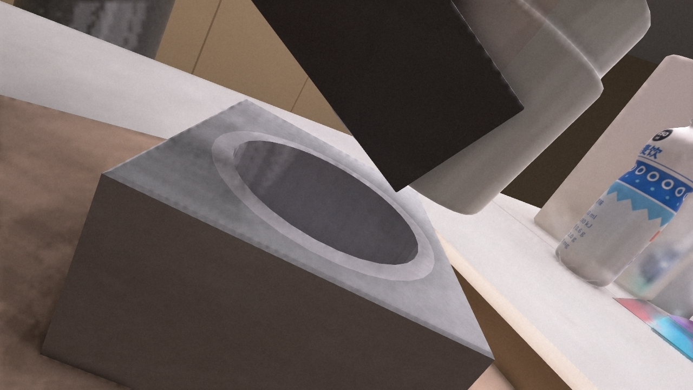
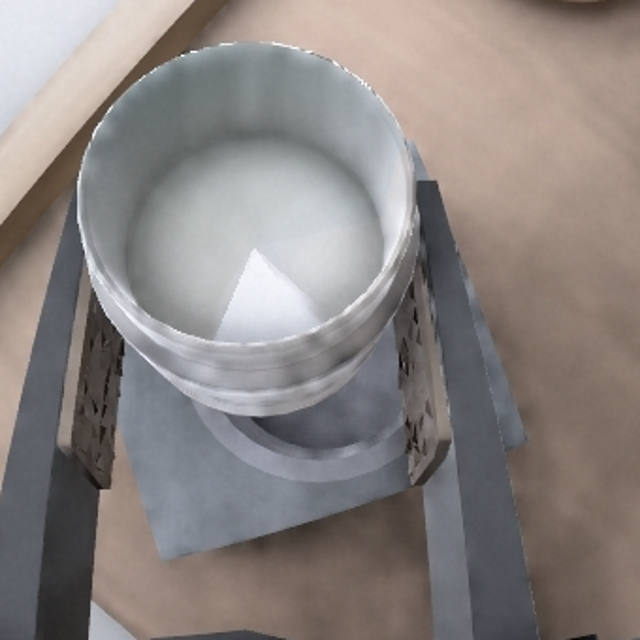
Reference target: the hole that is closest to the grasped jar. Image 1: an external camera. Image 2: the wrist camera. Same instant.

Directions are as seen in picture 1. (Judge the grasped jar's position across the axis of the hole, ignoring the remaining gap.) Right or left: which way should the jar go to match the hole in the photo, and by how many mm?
Left, 10.0 mm
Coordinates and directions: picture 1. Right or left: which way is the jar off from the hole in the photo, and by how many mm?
Right, 10.0 mm
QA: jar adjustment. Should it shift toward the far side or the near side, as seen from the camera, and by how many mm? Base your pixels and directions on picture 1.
Near side, 9.5 mm
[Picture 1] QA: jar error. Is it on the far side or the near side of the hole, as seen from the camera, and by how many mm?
Far side, 9.5 mm
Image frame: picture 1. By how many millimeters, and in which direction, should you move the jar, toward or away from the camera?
9.5 mm toward the camera
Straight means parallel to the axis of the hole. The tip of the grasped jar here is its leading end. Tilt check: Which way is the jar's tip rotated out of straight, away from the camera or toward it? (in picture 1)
The tip is rotated 6° away from the camera.
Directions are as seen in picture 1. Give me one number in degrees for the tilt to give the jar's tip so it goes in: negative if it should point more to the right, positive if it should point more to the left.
-7°
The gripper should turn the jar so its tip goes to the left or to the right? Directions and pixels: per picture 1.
So the tip goes to the right.
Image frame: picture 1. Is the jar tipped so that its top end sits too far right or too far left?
right
